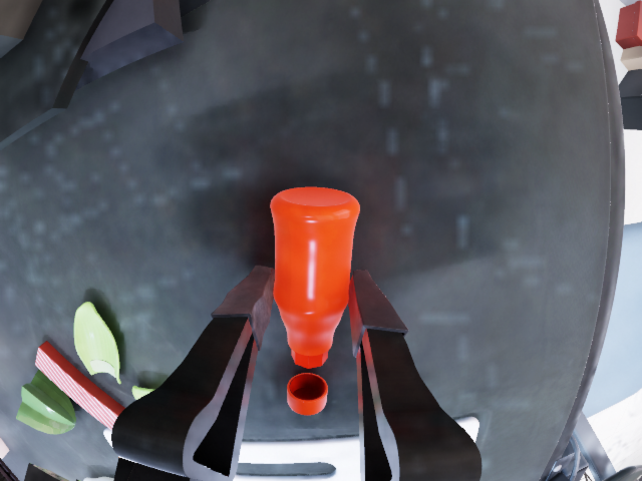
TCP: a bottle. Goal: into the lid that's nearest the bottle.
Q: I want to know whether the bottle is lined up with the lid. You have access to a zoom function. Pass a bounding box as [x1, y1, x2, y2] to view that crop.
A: [190, 180, 430, 420]
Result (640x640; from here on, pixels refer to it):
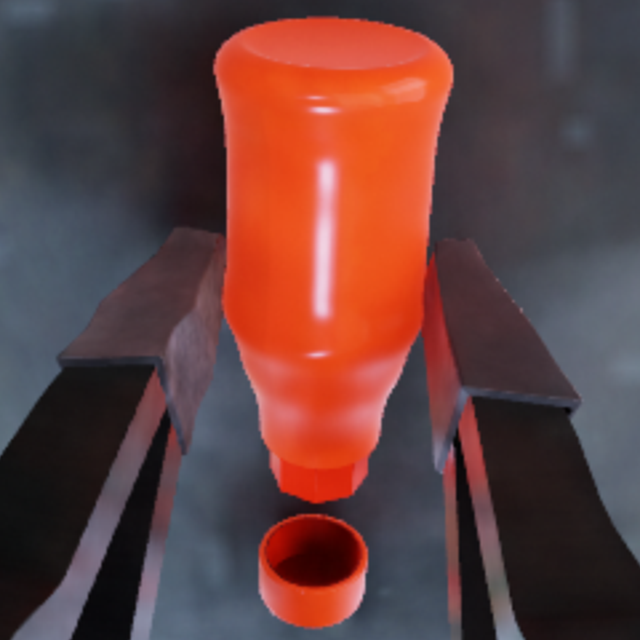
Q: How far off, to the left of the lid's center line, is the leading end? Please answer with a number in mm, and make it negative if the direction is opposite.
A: -0.3
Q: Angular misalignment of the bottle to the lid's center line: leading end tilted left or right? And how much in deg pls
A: 0 degrees
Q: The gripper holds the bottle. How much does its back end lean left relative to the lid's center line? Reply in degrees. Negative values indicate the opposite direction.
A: 0
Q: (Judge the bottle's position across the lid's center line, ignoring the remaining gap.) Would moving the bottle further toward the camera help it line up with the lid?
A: No
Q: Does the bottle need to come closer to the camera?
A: No.
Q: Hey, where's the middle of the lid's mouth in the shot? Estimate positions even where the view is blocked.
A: (313, 551)
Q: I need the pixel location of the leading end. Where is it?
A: (318, 469)
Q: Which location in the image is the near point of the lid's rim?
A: (311, 586)
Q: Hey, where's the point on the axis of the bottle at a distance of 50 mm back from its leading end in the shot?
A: (329, 196)
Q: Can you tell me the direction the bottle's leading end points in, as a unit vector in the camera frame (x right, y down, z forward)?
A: [-0.05, 0.92, 0.39]
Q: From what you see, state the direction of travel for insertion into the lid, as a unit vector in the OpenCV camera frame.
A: [-0.05, 0.92, 0.39]
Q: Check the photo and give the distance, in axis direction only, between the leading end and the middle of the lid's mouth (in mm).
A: 26.1 mm
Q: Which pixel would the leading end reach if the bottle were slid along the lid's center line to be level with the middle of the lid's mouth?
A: (314, 570)
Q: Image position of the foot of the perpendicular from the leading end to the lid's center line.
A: (317, 450)
